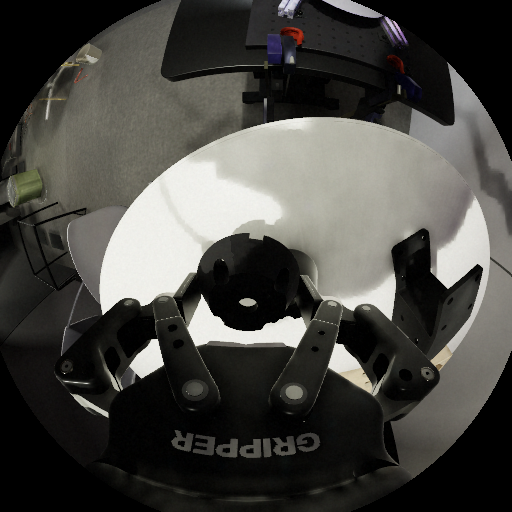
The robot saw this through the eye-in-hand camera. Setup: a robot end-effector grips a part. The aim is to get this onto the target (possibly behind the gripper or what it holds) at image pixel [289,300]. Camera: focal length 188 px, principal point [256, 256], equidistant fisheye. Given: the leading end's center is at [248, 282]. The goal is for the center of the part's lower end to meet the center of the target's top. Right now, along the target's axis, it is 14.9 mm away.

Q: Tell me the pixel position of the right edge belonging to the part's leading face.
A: [299, 280]
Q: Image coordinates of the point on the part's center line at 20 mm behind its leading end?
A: [247, 301]
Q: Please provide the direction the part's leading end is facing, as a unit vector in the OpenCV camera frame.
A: [-0.02, -0.45, 0.90]
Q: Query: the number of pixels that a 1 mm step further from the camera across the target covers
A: 0.9
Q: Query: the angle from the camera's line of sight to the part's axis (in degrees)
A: 35°
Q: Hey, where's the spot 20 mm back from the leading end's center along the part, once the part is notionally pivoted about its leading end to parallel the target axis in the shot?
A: [244, 301]
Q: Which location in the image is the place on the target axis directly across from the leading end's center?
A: [290, 312]
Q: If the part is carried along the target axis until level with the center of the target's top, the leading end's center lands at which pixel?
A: [250, 271]
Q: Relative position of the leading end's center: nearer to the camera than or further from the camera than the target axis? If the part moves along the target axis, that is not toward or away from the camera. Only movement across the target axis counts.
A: Nearer
